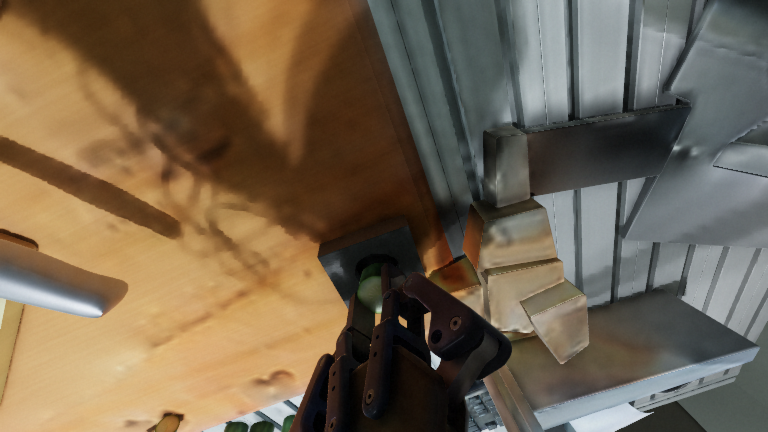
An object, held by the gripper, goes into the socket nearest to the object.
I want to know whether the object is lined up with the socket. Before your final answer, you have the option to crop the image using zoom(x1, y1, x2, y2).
zoom(320, 230, 420, 330)
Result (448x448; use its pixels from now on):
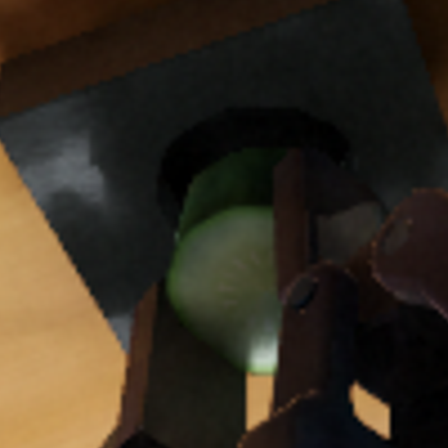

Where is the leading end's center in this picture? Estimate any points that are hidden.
(271, 228)

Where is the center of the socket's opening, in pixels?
(257, 187)

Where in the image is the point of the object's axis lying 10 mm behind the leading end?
(268, 258)

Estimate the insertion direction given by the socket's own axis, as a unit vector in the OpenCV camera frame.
[-0.12, -0.45, 0.88]

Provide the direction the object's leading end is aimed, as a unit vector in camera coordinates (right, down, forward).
[0.05, -0.30, 0.95]

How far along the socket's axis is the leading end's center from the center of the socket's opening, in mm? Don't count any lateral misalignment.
7 mm

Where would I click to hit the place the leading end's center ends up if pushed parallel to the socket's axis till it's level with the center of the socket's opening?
(268, 205)

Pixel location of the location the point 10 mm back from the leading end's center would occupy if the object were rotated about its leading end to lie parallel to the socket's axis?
(277, 265)

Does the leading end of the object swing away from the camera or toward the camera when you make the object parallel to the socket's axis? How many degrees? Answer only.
11 degrees toward

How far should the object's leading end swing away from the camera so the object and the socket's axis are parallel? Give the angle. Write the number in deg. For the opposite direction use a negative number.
-11

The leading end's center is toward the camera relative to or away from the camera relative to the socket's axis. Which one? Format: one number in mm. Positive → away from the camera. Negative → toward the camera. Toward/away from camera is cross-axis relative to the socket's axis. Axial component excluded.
5

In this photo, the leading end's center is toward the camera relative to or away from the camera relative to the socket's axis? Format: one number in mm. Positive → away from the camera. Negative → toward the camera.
5

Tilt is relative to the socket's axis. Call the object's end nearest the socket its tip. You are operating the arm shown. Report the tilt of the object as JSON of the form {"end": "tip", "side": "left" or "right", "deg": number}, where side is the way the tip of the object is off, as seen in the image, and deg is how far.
{"end": "tip", "side": "right", "deg": 8}

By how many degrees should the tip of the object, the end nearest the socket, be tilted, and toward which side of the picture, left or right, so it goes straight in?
8° to the left

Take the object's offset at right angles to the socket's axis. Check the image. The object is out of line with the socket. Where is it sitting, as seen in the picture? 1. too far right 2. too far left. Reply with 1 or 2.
1

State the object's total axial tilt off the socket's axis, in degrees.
13
